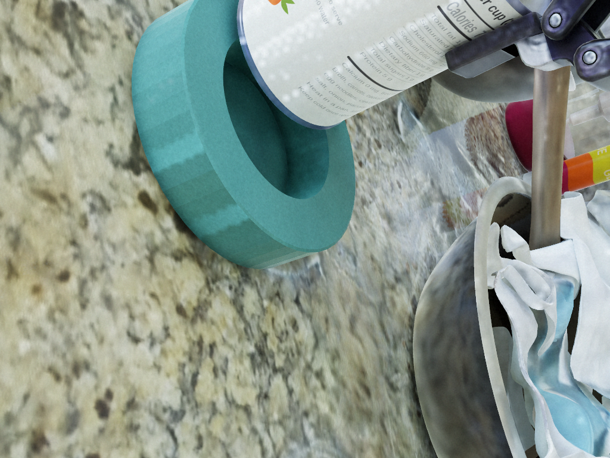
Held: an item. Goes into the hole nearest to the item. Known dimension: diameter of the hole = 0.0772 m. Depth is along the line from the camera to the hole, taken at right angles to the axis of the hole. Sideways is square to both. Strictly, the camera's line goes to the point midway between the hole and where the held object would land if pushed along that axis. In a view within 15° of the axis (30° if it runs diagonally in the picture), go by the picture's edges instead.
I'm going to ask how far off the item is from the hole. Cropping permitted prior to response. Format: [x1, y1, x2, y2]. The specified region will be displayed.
[130, 0, 450, 320]
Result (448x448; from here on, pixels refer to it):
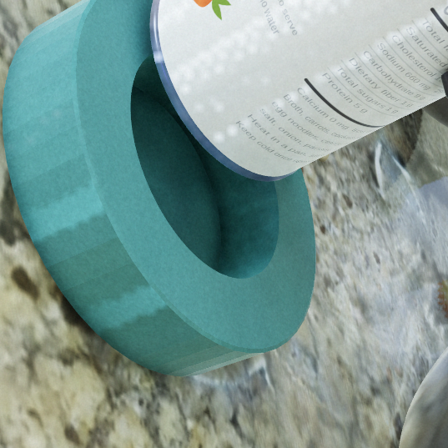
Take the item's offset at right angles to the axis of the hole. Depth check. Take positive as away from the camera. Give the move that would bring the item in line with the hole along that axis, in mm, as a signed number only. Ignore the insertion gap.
-21.9
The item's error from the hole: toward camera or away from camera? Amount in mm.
Away from camera, 21.9 mm.
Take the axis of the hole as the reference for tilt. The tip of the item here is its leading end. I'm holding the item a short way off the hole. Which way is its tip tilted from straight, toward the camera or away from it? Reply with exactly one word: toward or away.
away
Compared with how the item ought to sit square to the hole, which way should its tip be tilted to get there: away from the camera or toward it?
Toward it
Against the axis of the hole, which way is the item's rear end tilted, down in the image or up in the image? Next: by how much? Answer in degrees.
3° up
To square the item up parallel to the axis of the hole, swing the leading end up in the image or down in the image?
Up
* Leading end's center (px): (233, 74)
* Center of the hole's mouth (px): (210, 163)
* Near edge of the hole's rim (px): (152, 194)
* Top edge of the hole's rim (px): (157, 51)
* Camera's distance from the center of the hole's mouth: 36.9 cm
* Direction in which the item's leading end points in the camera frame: [-0.73, 0.29, 0.62]
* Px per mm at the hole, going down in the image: 3.2
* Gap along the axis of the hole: 9.8 mm
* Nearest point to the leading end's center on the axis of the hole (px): (234, 152)
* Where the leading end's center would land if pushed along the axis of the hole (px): (210, 86)
